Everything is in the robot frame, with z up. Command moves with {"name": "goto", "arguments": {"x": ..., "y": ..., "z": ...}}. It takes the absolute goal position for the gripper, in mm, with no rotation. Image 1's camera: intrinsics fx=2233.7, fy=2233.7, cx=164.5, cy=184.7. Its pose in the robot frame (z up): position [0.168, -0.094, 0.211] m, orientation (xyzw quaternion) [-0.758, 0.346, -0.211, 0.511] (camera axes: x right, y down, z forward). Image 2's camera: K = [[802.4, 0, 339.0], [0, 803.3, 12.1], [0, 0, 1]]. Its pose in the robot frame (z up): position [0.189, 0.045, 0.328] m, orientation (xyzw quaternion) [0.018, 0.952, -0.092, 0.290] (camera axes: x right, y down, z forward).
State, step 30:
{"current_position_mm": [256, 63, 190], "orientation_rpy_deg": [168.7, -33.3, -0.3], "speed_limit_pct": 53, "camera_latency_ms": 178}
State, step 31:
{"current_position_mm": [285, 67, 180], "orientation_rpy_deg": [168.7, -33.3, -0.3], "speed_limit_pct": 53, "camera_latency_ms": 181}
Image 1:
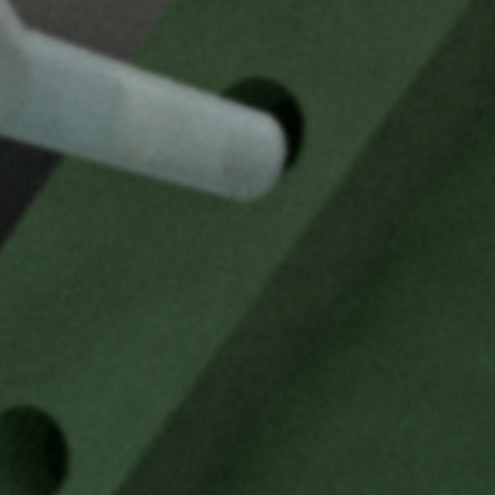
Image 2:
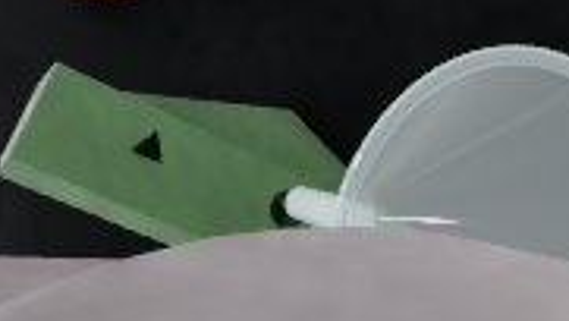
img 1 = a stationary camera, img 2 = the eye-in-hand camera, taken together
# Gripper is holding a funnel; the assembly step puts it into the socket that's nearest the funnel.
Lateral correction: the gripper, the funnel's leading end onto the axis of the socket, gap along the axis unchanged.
{"name": "goto", "arguments": {"x": 286, "y": 69, "z": 183}}

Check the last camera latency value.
181 ms
